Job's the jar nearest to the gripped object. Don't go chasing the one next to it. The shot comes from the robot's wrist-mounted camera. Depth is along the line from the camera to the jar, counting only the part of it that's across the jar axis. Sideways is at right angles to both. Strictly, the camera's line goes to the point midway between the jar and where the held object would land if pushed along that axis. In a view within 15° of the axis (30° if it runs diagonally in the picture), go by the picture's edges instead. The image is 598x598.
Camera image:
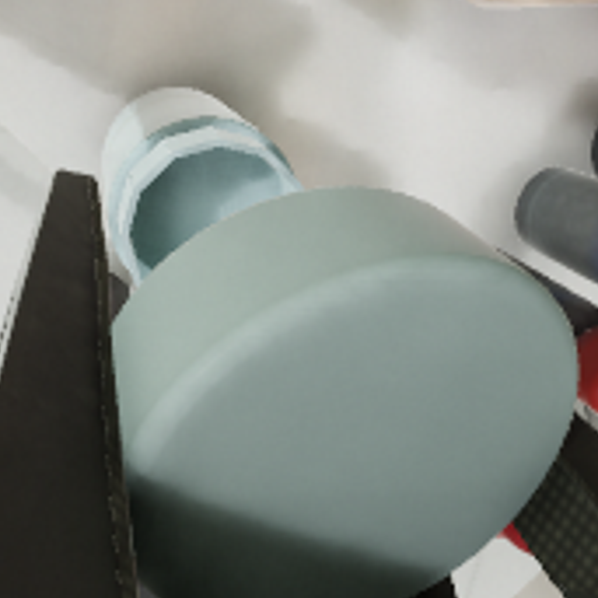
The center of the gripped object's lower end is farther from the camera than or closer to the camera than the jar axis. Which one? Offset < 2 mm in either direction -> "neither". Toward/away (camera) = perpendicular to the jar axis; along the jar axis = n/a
Closer
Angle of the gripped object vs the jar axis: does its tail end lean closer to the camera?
No
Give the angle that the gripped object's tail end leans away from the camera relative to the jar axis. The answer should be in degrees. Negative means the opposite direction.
9.2
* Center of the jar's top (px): (218, 234)
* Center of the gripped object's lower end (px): (306, 379)
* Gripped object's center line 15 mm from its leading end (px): (373, 480)
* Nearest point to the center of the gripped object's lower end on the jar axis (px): (337, 429)
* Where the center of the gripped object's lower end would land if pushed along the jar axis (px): (199, 201)
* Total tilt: 9.2 degrees
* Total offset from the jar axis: 7.5 mm
